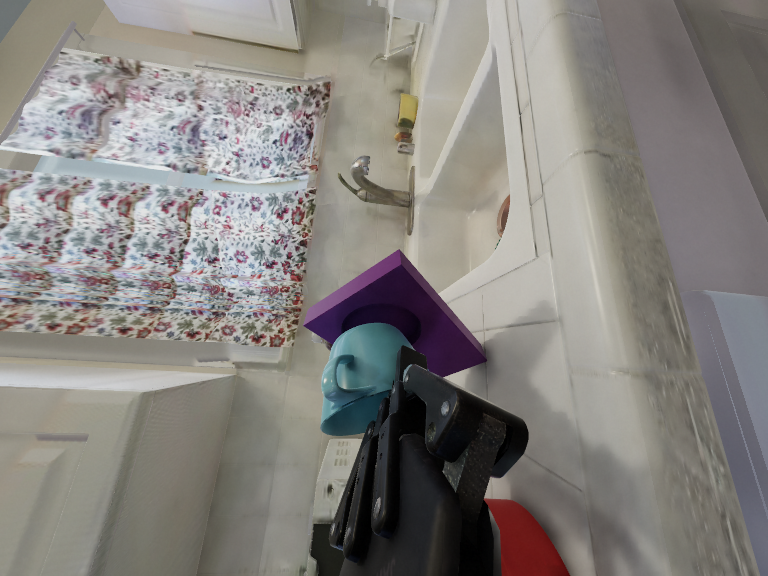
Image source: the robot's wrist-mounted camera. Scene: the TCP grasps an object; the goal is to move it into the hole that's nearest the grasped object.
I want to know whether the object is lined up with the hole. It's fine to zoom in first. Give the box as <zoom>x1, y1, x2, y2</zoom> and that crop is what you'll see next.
<zoom>270, 240, 460, 430</zoom>
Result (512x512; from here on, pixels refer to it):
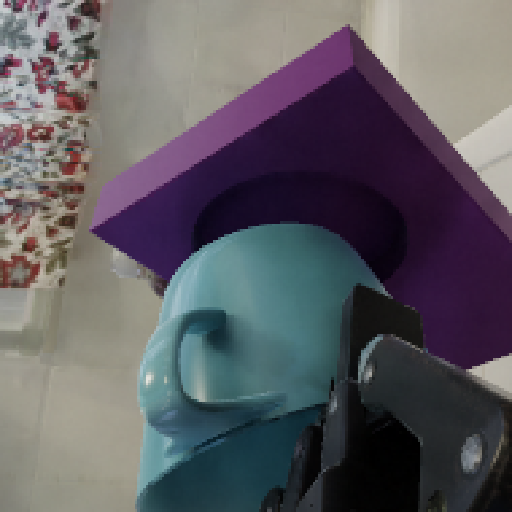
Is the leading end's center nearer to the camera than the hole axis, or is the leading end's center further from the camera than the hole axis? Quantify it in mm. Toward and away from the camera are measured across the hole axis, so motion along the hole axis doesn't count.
1.0 mm further
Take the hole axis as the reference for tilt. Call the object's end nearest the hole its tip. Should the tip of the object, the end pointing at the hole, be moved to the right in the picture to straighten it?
Yes
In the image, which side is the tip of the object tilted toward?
Left
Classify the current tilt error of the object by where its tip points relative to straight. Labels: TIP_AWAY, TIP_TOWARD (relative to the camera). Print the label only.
TIP_TOWARD
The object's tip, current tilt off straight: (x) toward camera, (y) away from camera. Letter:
x
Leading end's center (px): (260, 273)
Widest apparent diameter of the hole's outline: 217 px
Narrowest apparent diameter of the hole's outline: 136 px
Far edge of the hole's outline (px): (297, 308)
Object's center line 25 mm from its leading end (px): (276, 338)
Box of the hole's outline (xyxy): [191, 171, 408, 307]
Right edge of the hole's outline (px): (407, 247)
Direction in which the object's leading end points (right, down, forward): [-0.26, -0.72, 0.65]
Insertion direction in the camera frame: [-0.02, -0.66, 0.76]
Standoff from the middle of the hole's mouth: 11.5 mm
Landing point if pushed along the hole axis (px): (261, 248)
